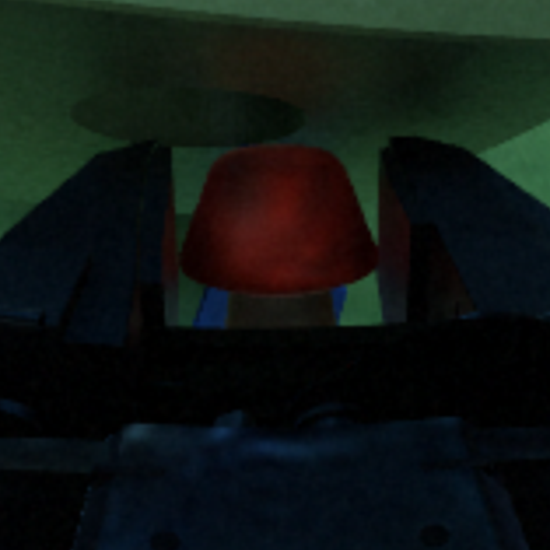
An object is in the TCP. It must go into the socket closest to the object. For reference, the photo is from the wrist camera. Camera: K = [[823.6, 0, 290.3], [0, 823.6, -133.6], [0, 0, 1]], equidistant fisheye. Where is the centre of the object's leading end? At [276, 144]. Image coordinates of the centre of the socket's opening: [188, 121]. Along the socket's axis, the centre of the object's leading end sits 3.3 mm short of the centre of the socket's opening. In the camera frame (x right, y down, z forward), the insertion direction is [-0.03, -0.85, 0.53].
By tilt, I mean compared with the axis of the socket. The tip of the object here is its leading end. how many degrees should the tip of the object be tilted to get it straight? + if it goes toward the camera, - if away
-16°
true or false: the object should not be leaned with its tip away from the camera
false
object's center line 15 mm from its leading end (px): [279, 255]
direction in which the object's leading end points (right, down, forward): [-0.02, -0.96, 0.28]
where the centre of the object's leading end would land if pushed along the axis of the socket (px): [275, 120]
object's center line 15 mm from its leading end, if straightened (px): [279, 257]
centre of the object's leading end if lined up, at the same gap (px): [188, 145]
